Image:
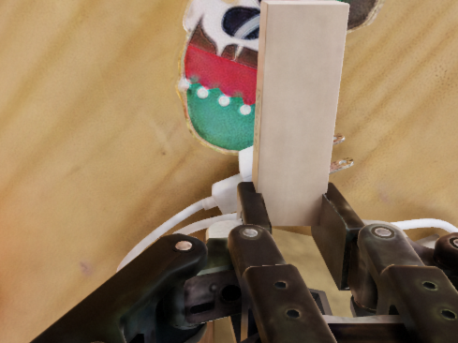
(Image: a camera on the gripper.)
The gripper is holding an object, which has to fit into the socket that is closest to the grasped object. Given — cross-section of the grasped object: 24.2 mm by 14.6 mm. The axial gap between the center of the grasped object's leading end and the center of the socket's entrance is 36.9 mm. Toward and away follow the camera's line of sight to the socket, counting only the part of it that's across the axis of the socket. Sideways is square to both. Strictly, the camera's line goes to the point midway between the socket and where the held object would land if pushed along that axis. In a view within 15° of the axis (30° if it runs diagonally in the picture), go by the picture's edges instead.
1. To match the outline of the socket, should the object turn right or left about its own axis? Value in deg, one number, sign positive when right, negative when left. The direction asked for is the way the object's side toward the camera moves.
-0.4

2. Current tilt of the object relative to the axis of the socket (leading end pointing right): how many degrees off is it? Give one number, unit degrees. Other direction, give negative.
14.0

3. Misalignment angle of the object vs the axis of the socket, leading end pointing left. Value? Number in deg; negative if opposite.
-14.0

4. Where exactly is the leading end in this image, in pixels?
[284, 216]

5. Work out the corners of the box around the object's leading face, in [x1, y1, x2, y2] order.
[249, 206, 323, 226]

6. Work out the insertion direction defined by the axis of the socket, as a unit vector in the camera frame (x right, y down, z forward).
[-0.24, 0.88, 0.42]

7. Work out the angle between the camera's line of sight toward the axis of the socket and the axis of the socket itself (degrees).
51.2°

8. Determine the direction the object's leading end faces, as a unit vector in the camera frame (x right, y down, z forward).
[-0.01, 0.93, 0.37]

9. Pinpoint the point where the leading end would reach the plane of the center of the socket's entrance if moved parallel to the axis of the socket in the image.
[255, 290]
